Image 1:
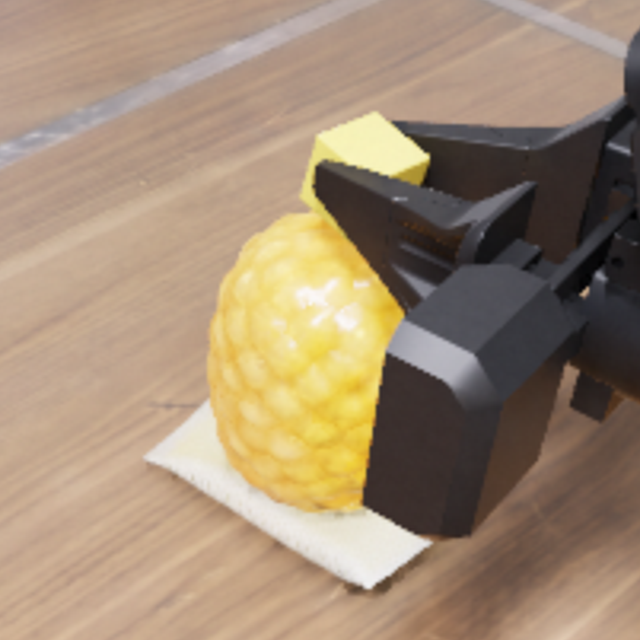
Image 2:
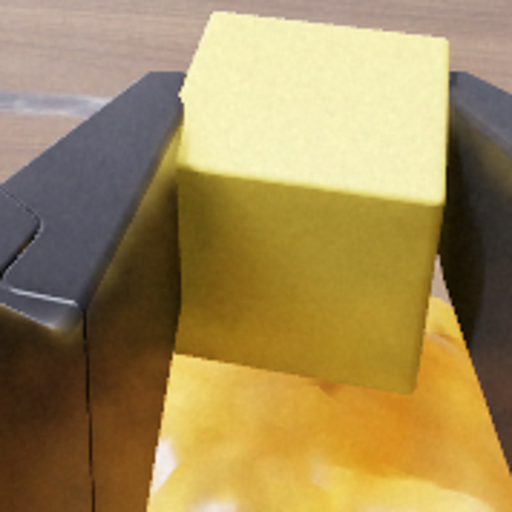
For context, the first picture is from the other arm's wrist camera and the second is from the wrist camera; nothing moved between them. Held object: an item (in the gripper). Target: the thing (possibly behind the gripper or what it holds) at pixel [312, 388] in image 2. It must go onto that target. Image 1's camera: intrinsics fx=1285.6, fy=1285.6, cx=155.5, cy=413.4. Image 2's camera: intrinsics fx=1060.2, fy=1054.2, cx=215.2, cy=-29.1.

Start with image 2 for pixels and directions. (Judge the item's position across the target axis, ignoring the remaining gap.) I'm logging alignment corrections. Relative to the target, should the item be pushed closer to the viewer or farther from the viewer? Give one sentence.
It should be pushed closer to the viewer.

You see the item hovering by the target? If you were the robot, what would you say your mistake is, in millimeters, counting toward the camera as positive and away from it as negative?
-2.9 mm

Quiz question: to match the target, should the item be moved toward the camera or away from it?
Toward it

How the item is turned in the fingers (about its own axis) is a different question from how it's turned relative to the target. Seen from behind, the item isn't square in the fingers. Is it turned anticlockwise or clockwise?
clockwise

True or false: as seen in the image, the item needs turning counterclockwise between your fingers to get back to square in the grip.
True

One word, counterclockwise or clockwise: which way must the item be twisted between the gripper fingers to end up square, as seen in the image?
counterclockwise

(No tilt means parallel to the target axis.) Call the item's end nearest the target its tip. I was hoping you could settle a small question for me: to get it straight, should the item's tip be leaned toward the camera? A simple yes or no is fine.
Yes

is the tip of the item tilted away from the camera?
yes

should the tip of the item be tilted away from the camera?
no

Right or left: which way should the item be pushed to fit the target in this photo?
It should be pushed to the right.
